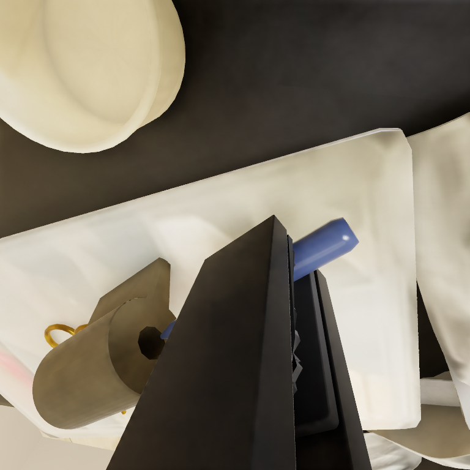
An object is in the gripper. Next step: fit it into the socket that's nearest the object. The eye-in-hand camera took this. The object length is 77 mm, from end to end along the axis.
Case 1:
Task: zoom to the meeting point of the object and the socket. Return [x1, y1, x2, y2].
[100, 290, 200, 390]
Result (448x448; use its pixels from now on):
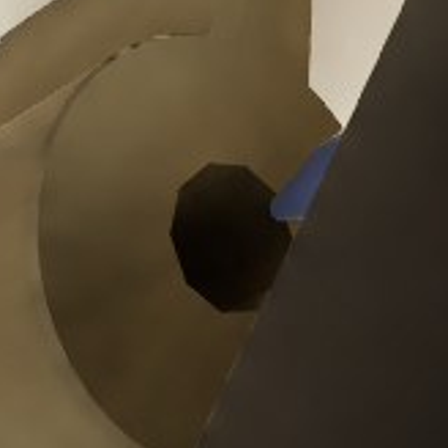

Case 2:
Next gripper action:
Move the object 3.7 mm toward the viewer. Then slide it straight in.
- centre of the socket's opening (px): [233, 235]
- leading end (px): [279, 209]
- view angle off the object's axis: 44 degrees
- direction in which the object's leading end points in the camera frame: [-0.76, 0.52, 0.39]
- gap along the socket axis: 2.0 mm
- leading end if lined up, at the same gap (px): [249, 227]
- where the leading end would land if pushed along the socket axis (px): [263, 217]
